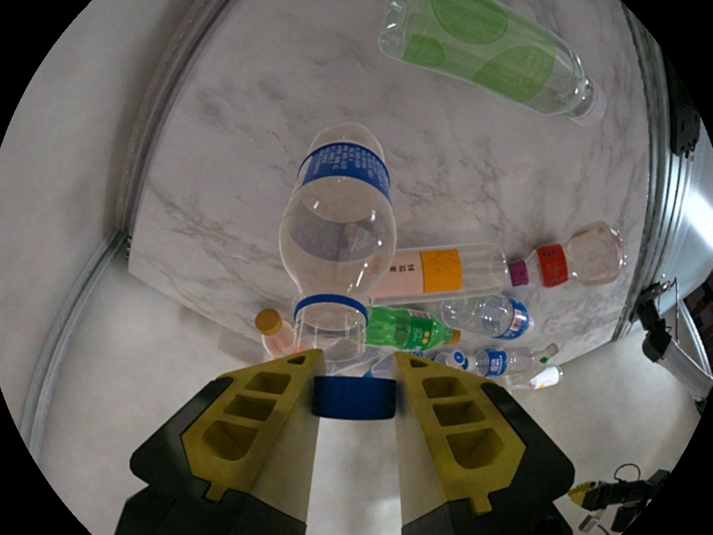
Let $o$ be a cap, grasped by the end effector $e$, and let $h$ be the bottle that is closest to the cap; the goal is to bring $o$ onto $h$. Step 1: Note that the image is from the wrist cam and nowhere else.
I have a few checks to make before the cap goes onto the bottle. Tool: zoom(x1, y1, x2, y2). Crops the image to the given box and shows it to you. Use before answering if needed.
zoom(240, 250, 440, 450)
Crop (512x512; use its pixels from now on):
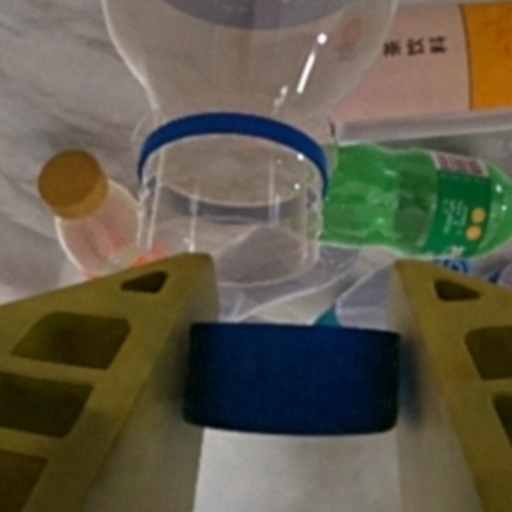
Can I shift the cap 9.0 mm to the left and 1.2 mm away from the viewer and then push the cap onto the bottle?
No. Swing the cap's rear end 11.4 deg toward the viewer, pivoting on its leading end. Then make that move, and slide it straight on.
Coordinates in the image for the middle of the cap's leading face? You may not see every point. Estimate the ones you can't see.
[290, 333]
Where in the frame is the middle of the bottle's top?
[227, 256]
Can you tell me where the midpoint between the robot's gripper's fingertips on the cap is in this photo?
[293, 287]
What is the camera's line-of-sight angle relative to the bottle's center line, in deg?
67.5 deg
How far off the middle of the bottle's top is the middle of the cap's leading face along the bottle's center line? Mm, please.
11.0 mm
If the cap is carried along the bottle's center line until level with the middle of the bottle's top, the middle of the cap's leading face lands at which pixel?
[293, 257]
